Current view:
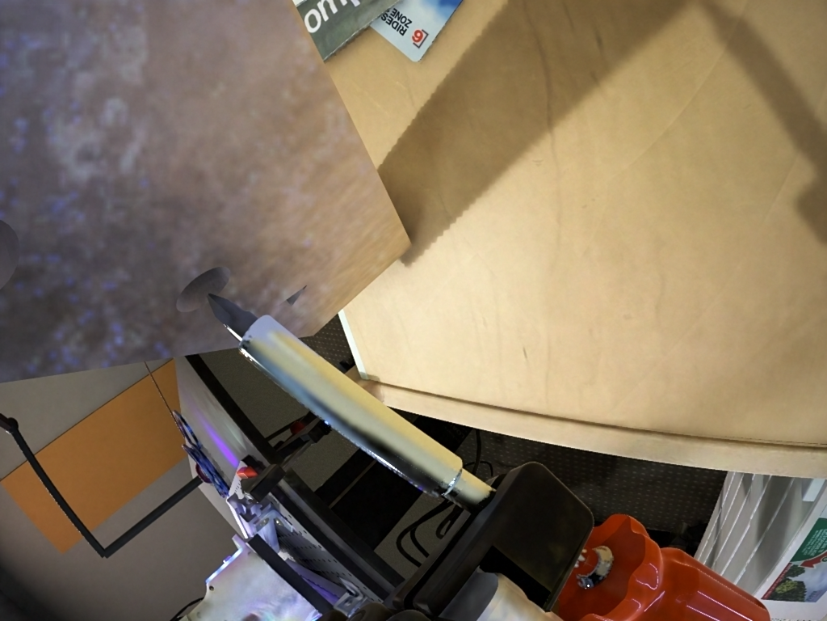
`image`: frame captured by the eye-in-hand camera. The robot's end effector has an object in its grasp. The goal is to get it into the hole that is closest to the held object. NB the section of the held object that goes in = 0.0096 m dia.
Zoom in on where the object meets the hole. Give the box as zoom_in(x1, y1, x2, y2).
zoom_in(90, 240, 310, 460)
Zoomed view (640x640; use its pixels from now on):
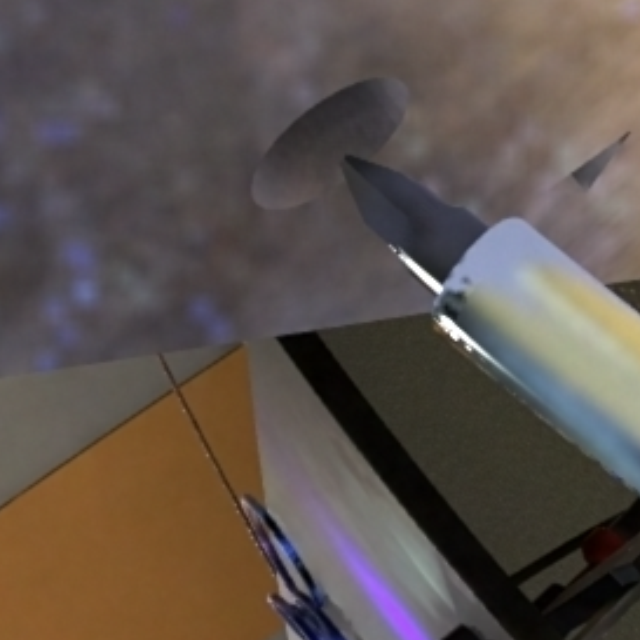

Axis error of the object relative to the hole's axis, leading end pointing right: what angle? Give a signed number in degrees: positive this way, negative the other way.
-12

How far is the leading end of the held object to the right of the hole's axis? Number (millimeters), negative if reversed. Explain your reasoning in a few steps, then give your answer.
Leading end at (344, 159), hole at (331, 145)
Gap along the axis ≈ 1.6 mm
Pushed straight in, it lands at (332, 142)
Its miss has a component of 2.9 px right
Scale that way ≈ 13.96 px/mm
Offset = 2.9 / 13.96 = 0.2 mm
=> 0.2

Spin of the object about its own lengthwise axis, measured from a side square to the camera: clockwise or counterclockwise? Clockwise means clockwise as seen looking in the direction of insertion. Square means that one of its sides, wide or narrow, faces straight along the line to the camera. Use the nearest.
Counterclockwise
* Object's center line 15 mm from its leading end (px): (500, 292)
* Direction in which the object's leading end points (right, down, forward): [-0.80, -0.60, 0.00]
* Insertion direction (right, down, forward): [-0.66, -0.75, 0.06]
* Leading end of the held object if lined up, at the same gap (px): (343, 162)
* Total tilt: 12°
